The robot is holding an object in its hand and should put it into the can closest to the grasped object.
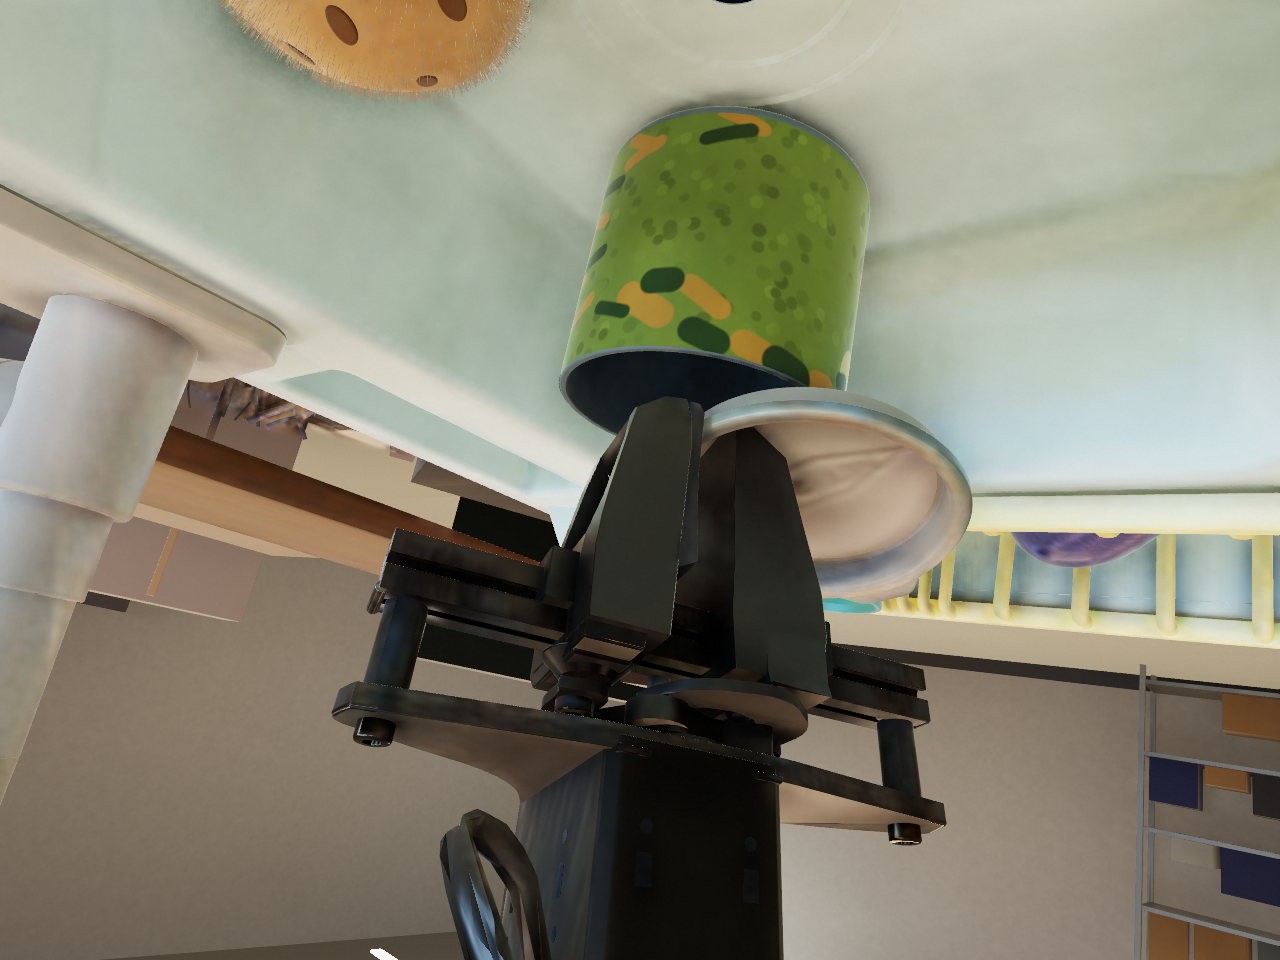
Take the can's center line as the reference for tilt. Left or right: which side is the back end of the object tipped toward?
Right
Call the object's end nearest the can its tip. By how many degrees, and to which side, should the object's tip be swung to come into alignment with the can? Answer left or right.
3 degrees, right
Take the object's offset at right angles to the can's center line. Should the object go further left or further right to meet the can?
left
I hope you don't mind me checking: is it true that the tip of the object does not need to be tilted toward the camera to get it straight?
No
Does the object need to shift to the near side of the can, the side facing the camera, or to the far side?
far
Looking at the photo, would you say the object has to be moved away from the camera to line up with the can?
Yes
